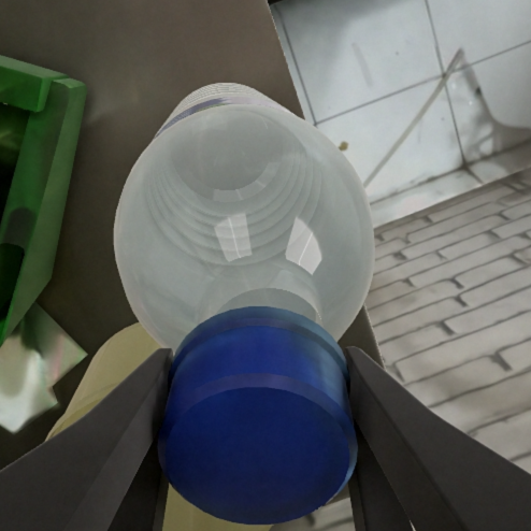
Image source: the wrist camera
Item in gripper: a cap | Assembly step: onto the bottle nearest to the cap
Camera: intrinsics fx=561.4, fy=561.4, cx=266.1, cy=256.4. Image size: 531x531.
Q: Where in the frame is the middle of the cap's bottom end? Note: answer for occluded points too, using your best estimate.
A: (259, 383)
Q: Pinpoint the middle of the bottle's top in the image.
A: (265, 344)
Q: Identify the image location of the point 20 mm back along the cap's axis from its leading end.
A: (257, 460)
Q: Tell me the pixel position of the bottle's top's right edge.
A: (326, 333)
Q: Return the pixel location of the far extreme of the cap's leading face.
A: (272, 450)
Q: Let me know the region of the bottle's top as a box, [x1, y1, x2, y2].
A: [204, 287, 325, 396]
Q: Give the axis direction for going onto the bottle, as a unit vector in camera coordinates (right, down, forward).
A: [-0.09, -0.33, 0.94]
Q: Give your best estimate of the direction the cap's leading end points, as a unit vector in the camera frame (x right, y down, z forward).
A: [0.01, -0.43, 0.90]
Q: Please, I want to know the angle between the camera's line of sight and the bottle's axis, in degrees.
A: 29°
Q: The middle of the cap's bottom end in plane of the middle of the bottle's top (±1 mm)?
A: No
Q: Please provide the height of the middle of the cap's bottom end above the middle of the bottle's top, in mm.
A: 11 mm
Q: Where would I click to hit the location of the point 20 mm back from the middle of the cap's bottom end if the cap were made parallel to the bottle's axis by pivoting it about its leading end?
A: (269, 449)
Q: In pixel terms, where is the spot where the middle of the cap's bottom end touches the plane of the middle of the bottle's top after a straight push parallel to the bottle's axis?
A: (255, 356)
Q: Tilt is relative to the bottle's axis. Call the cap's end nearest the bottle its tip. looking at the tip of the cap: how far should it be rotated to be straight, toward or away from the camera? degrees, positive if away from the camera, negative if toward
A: +5°
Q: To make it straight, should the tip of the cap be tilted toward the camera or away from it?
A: The tip should be tilted 5° away from the camera.
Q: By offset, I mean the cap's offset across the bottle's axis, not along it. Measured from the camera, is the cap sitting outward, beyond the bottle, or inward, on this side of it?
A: Outward
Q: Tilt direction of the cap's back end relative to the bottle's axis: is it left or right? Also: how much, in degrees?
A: Left, 7°
